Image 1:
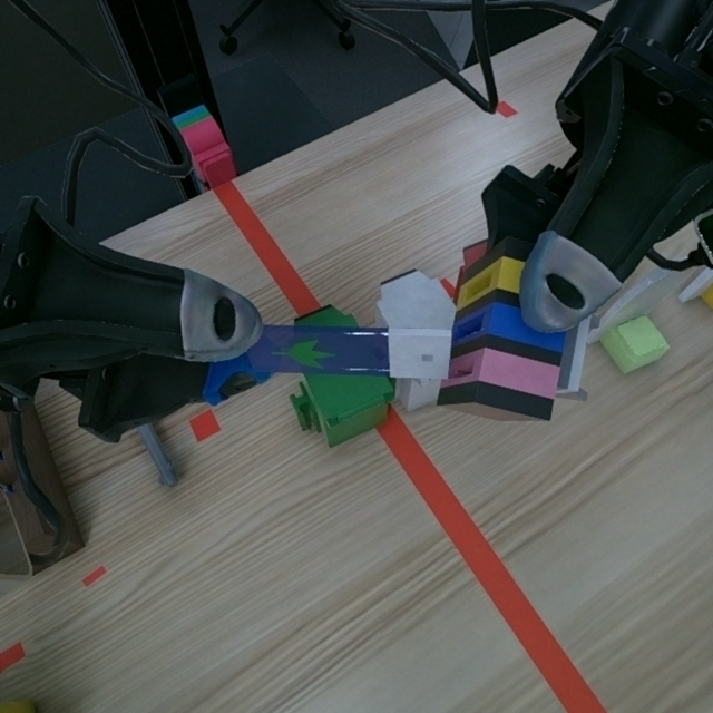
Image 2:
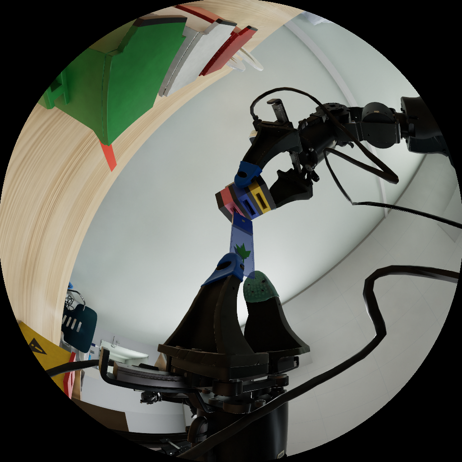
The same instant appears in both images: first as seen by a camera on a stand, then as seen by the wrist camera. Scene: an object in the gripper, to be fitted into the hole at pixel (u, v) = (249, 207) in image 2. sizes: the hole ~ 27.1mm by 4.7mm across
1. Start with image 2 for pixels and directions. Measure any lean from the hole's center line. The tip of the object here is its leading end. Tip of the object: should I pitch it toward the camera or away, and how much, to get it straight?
Toward, 13.9°

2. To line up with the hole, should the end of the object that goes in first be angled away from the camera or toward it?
toward

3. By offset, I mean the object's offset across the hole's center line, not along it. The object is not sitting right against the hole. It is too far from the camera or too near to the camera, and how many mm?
Too far from the camera, by 4.6 mm.

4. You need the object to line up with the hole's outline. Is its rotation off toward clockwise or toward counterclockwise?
It's off toward counterclockwise.

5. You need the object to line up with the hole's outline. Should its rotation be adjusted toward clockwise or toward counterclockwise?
It should be adjusted toward clockwise.

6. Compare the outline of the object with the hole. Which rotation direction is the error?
Counterclockwise

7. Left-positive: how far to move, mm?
-11.5 mm

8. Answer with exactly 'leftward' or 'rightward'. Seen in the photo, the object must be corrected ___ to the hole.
rightward

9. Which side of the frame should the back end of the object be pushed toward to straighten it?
Right

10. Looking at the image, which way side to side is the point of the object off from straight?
Right

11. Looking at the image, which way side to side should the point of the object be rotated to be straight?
Left

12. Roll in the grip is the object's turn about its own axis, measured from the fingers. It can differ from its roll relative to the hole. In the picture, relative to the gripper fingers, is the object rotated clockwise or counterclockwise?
It's rotated counterclockwise.
